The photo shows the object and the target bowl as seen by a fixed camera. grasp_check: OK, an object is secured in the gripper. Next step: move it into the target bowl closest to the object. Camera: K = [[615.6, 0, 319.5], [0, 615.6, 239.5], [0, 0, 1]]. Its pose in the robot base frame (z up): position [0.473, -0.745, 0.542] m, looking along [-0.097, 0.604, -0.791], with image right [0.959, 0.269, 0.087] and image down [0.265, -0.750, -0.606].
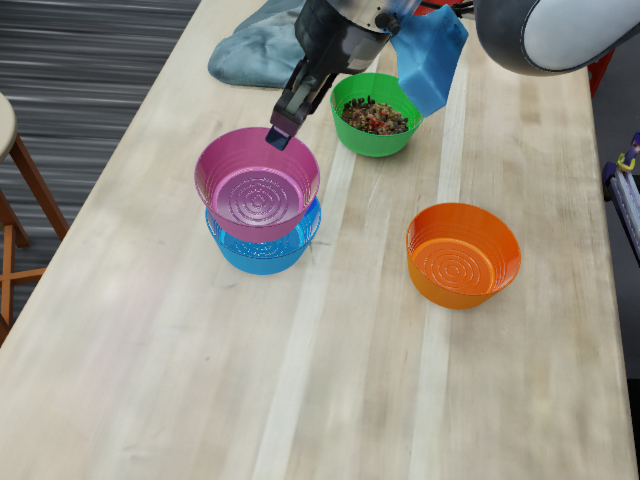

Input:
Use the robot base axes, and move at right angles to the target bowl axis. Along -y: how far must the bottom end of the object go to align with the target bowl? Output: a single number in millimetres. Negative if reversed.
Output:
-2.2
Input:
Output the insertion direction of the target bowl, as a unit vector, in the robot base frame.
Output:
[0.00, 0.00, -1.00]
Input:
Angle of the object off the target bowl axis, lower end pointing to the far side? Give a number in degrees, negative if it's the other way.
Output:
+5.7
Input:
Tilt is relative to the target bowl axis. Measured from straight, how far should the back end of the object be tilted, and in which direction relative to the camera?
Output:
5.7°, away from the camera
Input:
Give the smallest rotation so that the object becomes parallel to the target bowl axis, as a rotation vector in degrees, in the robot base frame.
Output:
[-6, -1, 0]
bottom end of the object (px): (258, 204)
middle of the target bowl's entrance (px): (263, 211)
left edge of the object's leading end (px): (211, 203)
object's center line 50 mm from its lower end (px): (258, 173)
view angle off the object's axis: 34.9°
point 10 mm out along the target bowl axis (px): (263, 205)
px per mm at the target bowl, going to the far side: 0.7
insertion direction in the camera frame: [-0.09, 0.61, 0.79]
